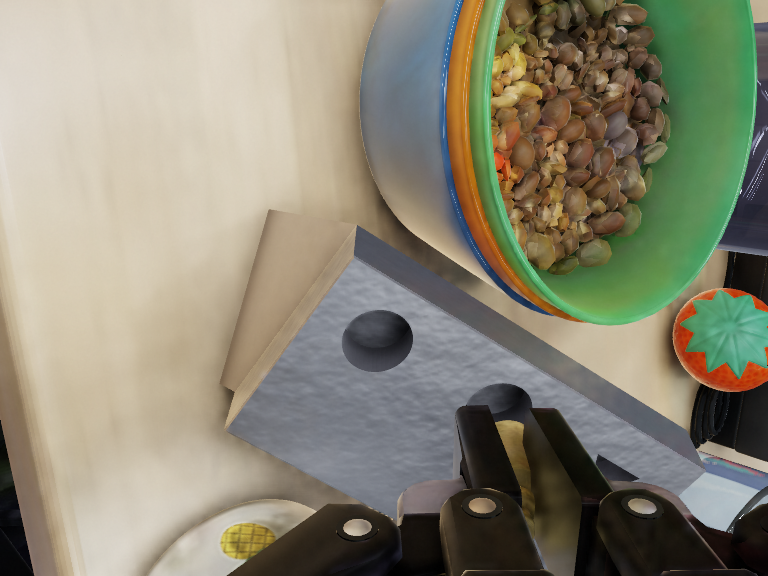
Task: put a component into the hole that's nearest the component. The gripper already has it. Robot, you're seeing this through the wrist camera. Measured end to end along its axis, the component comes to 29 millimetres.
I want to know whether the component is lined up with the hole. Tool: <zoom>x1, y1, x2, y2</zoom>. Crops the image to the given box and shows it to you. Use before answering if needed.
<zoom>360, 240, 620, 500</zoom>
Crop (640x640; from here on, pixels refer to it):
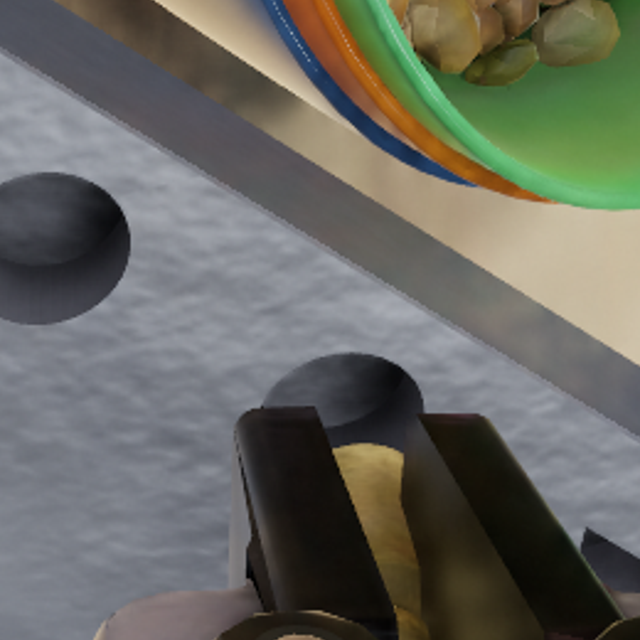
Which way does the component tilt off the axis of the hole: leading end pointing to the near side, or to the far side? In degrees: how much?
1° to the far side
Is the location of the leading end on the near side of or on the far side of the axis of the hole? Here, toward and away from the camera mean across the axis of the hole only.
Near side
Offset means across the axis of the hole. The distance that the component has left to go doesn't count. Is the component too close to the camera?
Yes.
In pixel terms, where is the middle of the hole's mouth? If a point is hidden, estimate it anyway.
[339, 423]
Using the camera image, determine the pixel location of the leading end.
[353, 499]
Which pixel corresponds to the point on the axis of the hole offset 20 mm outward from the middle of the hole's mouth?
[363, 559]
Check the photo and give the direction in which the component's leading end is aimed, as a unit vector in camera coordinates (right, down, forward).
[0.07, -0.47, 0.88]
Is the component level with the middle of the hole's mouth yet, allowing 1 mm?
No
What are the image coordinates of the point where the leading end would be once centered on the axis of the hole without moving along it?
[366, 575]
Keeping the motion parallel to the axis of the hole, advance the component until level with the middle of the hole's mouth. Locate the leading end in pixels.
[327, 352]
